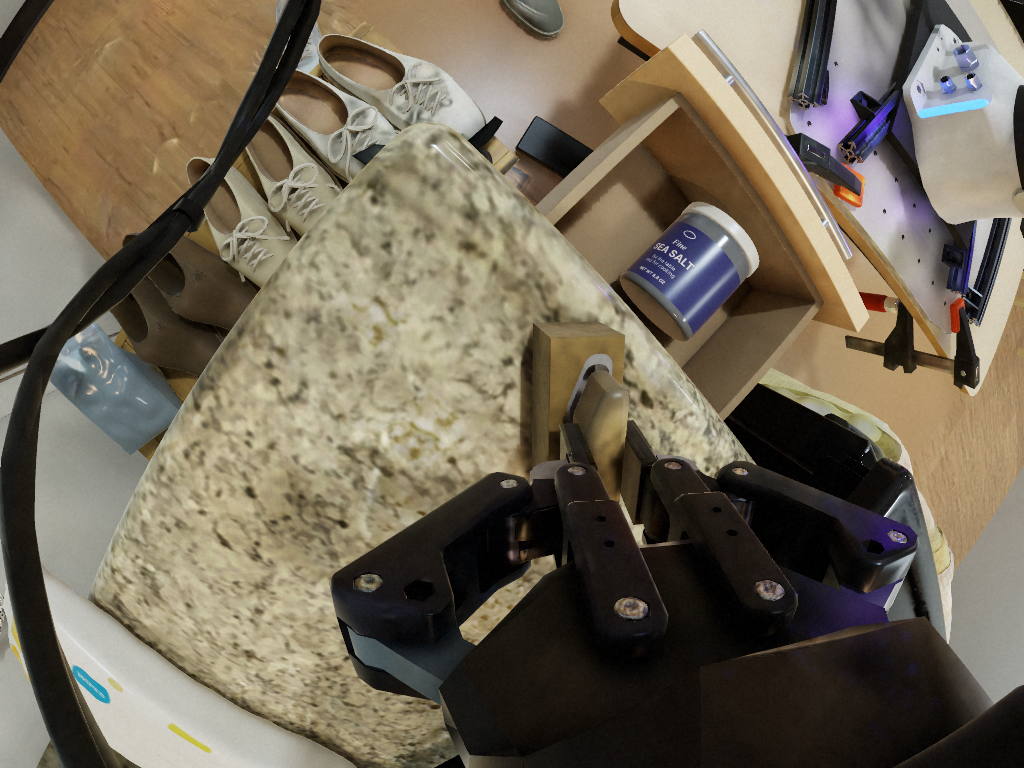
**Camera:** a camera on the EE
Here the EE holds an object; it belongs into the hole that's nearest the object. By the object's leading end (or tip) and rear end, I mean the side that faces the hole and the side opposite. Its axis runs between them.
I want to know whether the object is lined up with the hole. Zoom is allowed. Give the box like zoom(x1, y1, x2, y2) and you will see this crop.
zoom(410, 310, 690, 590)
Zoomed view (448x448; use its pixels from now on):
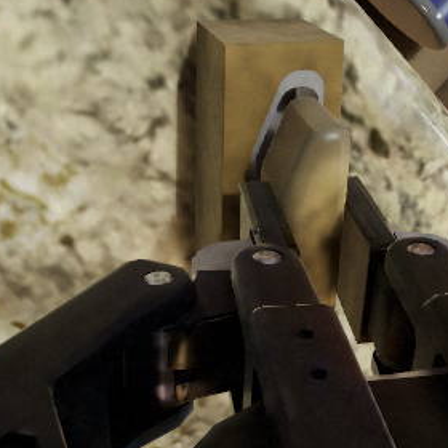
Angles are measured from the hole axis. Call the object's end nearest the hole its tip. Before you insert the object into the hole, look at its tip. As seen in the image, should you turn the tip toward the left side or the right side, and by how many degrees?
The left side, 7 degrees
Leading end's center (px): (285, 205)
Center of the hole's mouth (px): (282, 199)
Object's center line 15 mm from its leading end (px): (297, 231)
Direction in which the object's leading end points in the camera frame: [-0.03, -0.28, 0.96]
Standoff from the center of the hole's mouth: 3.0 mm
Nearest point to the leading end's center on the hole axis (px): (286, 204)
